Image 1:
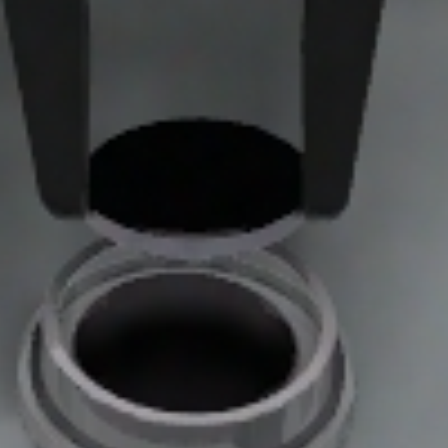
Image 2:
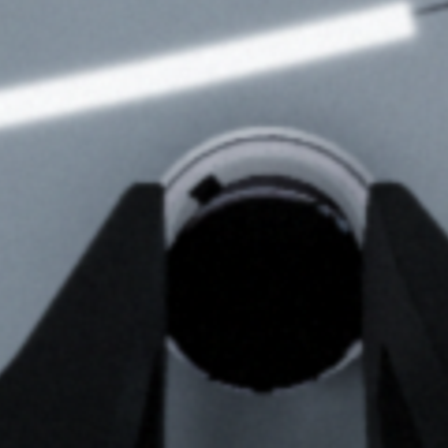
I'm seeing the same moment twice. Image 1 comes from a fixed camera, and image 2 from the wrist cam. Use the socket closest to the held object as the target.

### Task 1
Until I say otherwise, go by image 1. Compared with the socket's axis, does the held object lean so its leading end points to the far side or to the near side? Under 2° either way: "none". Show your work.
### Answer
Leading end at (195,206)
10 mm back along its center line: (194,105)
If it were straight, that would be at (200,119)
The difference has a component of 15.7 px to the far side
At about 7.86 px/mm, that's 15.7 / 7.86 = 2.0 mm
Its tail end leans asin(2.0 / 10) = 12° that way, so its leading end points to the near side
Answer: near side

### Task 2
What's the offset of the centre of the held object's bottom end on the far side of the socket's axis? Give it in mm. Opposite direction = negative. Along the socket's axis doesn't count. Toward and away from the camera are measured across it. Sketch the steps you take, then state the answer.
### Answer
Leading end at (195,206), socket at (189,320)
Gap along the axis ≈ 11.2 mm
Pushed straight in, it lands at (190,301)
Its miss has a component of 19.4 px to the far side
Scale that way ≈ 7.96 px/mm
Offset = 19.4 / 7.96 = 2.4 mm
Answer: 2.4

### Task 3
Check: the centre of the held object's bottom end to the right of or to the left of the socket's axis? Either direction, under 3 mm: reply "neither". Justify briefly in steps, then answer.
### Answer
Leading end at (195,206), socket at (189,320)
Gap along the axis ≈ 11.2 mm
Pushed straight in, it lands at (190,301)
Its miss has a component of 0.2 px right
Scale that way ≈ 11.54 px/mm
Offset = 0.2 / 11.54 = 0.0 mm
Answer: neither
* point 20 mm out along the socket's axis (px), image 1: (198,149)
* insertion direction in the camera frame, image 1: [0.01, 0.74, 0.67]
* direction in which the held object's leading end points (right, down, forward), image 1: [0.04, 0.86, 0.50]
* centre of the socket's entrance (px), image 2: (266,259)
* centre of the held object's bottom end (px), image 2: (264,287)
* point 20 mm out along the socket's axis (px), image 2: (263,265)
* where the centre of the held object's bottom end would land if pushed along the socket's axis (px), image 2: (265,282)

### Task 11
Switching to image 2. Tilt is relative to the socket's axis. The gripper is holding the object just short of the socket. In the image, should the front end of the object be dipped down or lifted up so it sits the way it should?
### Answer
down

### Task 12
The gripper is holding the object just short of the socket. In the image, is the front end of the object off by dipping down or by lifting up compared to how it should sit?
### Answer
up

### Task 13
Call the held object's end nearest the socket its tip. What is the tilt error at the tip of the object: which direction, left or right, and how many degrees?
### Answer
Left, 3°

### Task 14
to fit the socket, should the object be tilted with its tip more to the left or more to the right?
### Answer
right

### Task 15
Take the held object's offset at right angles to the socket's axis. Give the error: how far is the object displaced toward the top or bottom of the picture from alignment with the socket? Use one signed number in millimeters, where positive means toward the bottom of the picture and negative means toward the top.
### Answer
+2.4 mm

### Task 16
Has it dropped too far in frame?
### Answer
Yes
